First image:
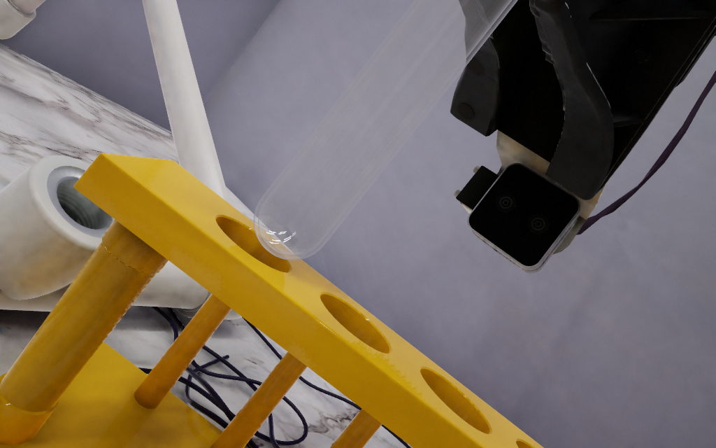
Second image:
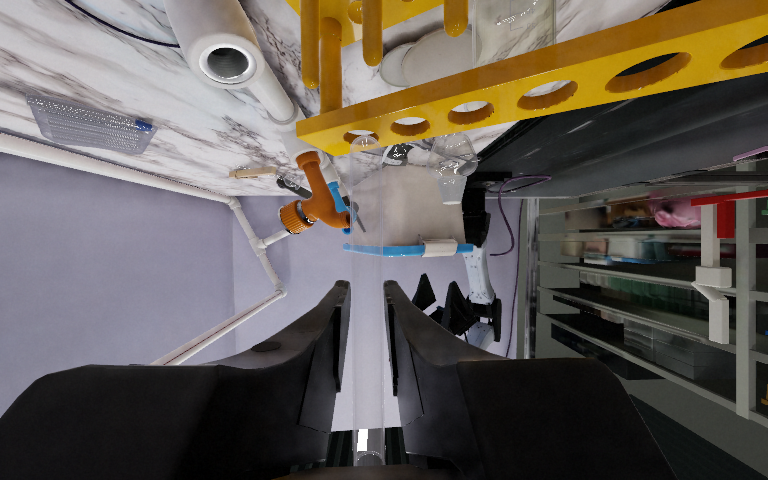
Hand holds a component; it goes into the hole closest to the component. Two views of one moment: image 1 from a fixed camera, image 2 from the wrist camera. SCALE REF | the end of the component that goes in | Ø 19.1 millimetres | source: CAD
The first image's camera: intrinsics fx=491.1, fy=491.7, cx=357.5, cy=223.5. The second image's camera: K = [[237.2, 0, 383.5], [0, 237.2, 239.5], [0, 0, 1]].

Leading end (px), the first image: (269, 251)
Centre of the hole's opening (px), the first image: (254, 243)
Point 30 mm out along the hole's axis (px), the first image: (328, 147)
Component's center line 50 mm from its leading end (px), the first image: (394, 92)
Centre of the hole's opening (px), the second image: (361, 138)
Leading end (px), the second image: (365, 136)
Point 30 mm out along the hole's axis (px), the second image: (361, 186)
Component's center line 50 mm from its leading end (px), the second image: (366, 219)
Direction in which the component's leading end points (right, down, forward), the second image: [-0.01, -1.00, 0.00]
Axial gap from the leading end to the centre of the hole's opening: 0 mm
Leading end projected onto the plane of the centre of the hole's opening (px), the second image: (365, 136)
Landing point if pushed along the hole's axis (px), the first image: (268, 252)

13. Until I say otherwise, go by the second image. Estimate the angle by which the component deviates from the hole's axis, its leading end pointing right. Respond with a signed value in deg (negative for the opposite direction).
+0.1

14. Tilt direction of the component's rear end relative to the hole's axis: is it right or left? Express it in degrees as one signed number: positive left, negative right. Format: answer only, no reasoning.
+0.1

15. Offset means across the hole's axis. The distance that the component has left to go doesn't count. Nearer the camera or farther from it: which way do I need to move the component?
Farther from it.

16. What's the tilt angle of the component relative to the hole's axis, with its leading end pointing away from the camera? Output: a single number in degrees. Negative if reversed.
+0.5
